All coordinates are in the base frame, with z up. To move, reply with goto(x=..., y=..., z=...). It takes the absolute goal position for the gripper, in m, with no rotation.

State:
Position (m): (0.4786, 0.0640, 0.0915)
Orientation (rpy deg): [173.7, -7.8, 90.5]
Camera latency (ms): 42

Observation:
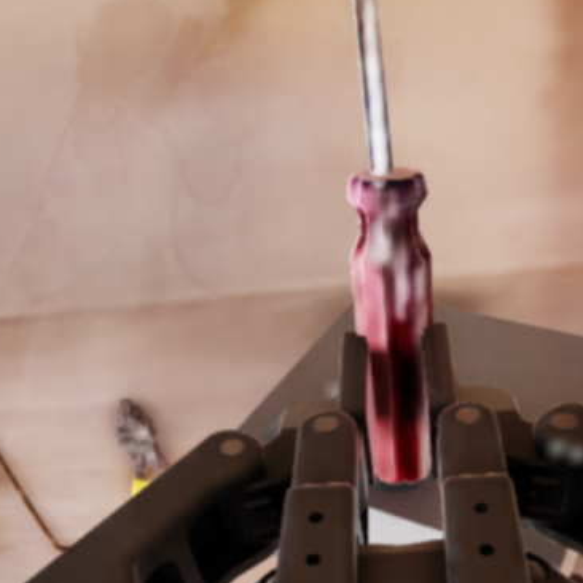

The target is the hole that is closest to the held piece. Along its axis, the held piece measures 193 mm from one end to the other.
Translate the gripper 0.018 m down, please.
goto(x=0.4786, y=0.0640, z=0.0735)
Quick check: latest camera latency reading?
42 ms
